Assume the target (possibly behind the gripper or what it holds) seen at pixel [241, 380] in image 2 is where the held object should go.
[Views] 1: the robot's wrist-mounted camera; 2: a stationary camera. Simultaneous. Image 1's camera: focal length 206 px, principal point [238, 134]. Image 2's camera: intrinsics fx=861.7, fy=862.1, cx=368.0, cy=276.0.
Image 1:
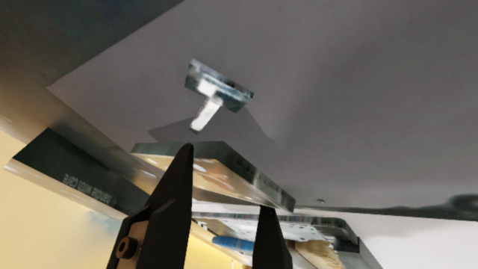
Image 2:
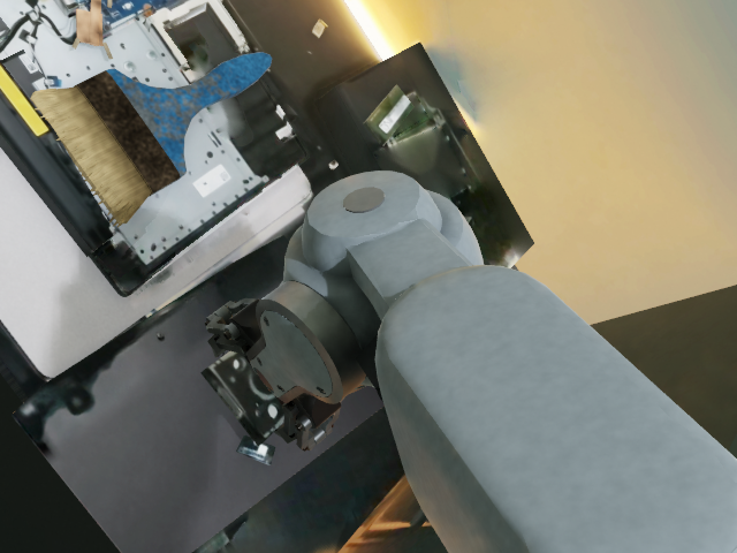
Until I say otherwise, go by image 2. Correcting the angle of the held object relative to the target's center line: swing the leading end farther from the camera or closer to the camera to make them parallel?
Farther
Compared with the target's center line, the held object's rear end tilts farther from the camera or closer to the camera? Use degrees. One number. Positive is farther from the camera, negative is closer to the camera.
7
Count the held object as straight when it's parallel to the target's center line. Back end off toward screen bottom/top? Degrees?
Toward screen top, 11°
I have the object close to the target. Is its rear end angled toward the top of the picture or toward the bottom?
Top
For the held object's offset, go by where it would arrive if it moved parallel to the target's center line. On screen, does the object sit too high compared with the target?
No
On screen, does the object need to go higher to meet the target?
Yes
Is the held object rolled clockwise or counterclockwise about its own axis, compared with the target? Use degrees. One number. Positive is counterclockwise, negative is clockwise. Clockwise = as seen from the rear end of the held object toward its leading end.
4
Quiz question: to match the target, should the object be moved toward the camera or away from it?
Toward it
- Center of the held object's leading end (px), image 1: [207, 168]
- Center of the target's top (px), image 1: [235, 154]
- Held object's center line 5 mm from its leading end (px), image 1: [204, 175]
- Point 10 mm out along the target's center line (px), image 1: [231, 166]
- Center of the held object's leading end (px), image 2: [266, 379]
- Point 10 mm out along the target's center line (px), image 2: [247, 378]
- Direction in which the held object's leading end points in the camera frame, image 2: [-0.57, 0.46, 0.68]
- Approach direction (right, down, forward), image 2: [-0.56, 0.26, 0.79]
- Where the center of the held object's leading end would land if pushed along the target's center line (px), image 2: [257, 382]
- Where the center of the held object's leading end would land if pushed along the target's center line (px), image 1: [216, 147]
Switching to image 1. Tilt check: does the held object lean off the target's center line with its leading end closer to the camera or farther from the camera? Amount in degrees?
13° closer
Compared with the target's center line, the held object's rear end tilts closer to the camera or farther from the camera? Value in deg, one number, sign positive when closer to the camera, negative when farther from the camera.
-13
